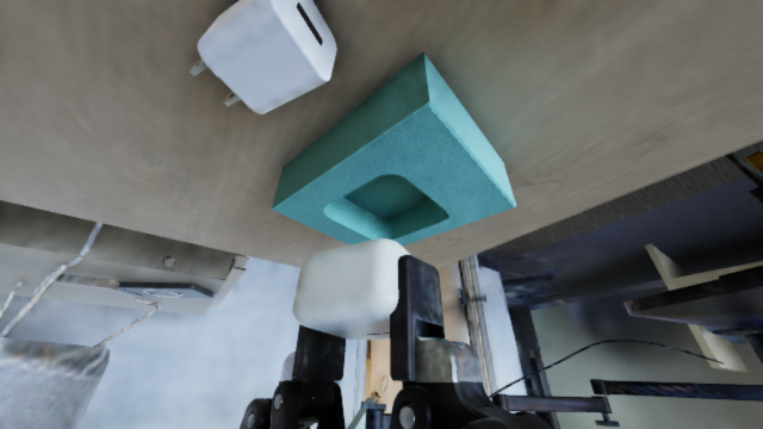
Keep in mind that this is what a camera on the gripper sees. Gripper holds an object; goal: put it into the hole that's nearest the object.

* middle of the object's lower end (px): (369, 262)
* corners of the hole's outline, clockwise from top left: (316, 211), (392, 167), (454, 217), (381, 244)
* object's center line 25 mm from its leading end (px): (366, 321)
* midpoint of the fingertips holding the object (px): (367, 272)
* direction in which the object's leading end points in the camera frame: [0.03, -0.83, 0.56]
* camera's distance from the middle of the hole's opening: 13.6 cm
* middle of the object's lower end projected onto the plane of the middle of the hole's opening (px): (371, 211)
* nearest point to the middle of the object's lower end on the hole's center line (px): (385, 264)
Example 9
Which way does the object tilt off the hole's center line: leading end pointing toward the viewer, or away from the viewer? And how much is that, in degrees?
away, 2°
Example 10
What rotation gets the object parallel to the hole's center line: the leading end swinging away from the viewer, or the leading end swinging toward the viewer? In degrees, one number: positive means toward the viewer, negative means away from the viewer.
2
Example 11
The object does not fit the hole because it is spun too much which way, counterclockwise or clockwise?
clockwise
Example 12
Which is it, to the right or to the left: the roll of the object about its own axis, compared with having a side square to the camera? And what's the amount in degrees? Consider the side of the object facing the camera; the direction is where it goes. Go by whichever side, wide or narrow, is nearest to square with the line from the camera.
left, 32°
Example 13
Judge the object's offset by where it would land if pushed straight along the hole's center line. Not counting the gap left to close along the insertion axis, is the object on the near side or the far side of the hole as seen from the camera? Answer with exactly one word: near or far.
near
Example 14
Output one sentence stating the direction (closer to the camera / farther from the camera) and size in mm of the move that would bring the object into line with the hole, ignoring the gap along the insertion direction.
Move it 2.3 mm farther from the camera.
